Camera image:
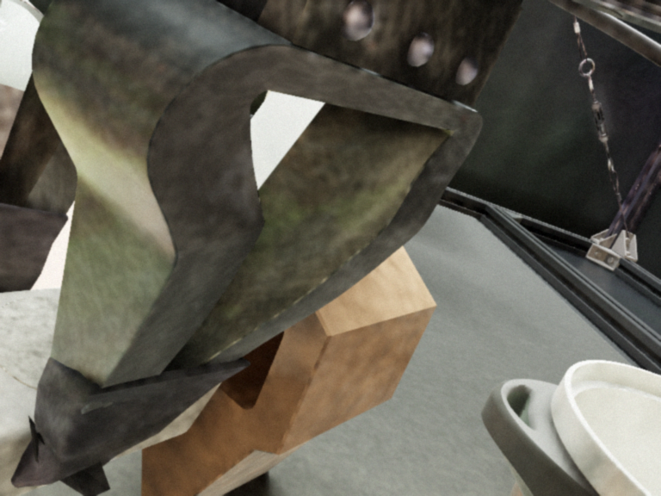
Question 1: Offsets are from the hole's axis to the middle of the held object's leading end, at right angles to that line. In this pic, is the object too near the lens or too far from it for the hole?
Too far

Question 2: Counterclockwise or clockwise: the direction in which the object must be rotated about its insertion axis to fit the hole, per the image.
counterclockwise

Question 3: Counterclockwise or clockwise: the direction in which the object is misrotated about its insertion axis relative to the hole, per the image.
clockwise

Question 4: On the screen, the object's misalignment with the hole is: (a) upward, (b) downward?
(b) downward

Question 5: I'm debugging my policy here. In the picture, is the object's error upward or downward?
Downward

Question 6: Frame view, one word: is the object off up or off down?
down
